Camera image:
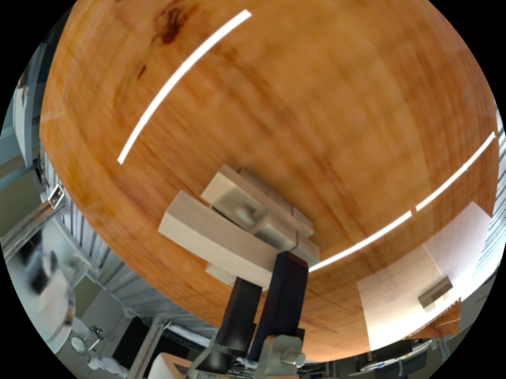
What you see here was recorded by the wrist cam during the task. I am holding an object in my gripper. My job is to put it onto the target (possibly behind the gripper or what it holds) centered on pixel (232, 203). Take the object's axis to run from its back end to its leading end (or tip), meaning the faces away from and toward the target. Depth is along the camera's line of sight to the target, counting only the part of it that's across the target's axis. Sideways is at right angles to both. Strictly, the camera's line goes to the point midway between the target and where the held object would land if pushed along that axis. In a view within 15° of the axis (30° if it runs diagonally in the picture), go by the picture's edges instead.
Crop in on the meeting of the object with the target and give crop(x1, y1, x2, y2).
crop(100, 140, 310, 350)
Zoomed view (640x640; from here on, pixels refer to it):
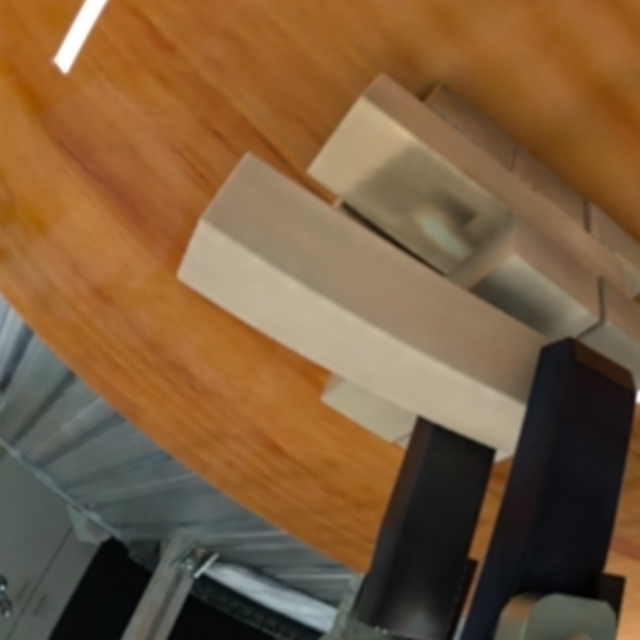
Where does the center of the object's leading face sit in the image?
(412, 301)
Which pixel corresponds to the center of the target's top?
(405, 192)
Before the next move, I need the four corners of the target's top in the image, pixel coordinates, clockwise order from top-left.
(360, 92), (516, 212), (445, 277), (303, 172)
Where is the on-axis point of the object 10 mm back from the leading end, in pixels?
(395, 349)
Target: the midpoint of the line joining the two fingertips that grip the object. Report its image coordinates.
(522, 385)
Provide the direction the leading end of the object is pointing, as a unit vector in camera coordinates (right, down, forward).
[0.22, -0.65, 0.73]
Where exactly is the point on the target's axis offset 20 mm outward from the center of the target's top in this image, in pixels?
(378, 249)
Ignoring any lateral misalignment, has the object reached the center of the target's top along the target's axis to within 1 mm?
No
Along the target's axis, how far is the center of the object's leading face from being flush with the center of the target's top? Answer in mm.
24.9 mm
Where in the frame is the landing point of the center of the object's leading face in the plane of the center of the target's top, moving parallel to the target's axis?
(439, 223)
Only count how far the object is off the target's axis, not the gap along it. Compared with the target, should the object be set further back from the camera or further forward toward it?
Further forward
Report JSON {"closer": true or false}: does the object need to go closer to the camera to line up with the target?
{"closer": true}
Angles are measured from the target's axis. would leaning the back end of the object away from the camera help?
no
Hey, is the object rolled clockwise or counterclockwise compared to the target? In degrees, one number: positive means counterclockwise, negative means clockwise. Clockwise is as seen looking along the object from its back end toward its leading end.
-0.7
